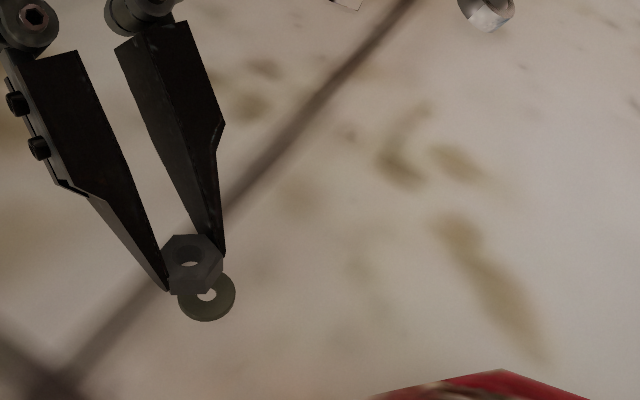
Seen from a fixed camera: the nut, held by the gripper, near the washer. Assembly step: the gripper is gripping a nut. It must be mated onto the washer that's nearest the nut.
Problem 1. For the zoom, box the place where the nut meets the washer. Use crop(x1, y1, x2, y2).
crop(100, 210, 270, 380)
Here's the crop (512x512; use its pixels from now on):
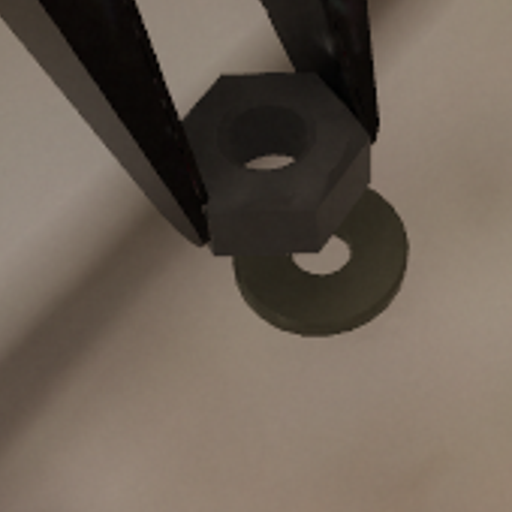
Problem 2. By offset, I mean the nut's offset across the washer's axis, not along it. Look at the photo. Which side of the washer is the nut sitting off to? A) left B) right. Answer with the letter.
A
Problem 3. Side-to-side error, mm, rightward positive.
-4 mm
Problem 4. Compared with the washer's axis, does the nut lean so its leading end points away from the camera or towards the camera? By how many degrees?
6° towards
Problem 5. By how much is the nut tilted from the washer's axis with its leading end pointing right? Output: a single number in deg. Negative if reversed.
2
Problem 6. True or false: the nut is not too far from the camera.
False
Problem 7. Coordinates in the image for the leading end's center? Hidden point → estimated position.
(272, 190)
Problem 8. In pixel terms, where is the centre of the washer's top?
(321, 247)
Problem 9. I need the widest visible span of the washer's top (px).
176
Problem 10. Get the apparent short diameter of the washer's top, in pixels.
152
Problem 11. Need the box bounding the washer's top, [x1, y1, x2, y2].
[234, 174, 408, 327]
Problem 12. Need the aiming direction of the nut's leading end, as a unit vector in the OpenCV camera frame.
[-0.12, 0.70, 0.70]
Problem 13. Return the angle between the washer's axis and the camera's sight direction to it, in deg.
29
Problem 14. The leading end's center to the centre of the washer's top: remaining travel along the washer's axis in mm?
8 mm
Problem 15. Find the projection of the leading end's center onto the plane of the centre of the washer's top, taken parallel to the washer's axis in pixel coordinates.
(273, 234)
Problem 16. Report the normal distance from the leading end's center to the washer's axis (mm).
5
